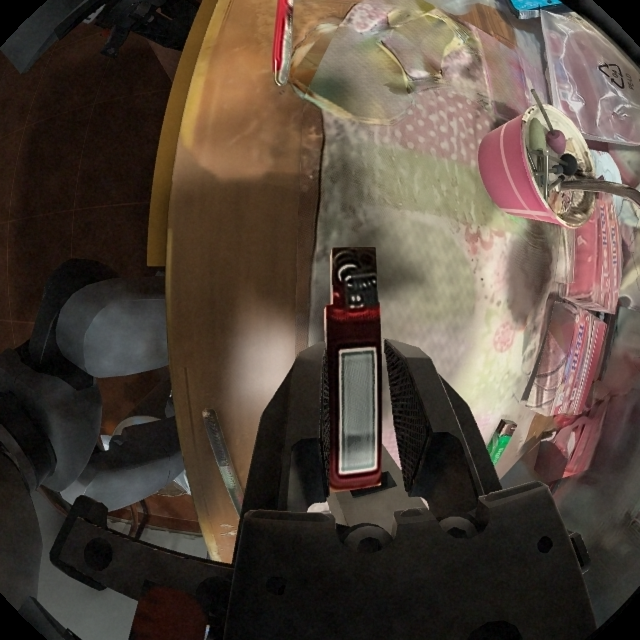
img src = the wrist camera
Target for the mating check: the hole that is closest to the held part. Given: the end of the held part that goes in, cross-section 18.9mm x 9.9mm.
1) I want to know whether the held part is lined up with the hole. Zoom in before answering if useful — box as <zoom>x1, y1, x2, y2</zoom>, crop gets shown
<zoom>120, 320, 440, 640</zoom>
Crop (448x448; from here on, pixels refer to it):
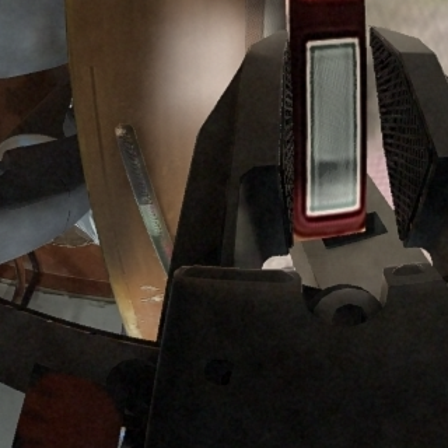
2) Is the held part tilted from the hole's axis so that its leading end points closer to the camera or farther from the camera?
closer
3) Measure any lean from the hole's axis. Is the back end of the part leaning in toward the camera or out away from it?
away
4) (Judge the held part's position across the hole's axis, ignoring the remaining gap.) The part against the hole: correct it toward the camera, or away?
away
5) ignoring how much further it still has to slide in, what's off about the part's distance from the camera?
it's too close
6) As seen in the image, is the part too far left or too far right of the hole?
Too far left
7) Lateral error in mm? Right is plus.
-7 mm
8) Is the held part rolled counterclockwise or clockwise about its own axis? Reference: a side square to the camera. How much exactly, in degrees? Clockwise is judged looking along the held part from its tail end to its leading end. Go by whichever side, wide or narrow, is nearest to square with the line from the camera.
9.8° counterclockwise
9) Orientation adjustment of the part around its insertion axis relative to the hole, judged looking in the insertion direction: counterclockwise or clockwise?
counterclockwise
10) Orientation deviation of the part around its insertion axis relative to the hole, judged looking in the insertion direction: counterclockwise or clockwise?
clockwise
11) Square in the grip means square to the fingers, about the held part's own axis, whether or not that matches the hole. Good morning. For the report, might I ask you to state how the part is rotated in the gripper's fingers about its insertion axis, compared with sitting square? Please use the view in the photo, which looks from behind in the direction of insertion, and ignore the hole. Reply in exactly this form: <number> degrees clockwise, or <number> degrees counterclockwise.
6.9 degrees counterclockwise
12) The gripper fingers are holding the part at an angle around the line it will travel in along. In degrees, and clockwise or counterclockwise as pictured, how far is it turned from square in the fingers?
6.9 degrees, counterclockwise
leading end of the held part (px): (326, 232)
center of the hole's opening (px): (352, 230)
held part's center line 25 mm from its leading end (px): (325, 144)
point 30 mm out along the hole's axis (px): (353, 151)
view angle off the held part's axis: 63.9°
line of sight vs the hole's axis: 43.8°
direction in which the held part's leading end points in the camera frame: [0.03, 0.99, -0.12]
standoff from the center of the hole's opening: 11 mm
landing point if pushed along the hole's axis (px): (327, 257)
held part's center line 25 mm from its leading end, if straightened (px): (324, 159)
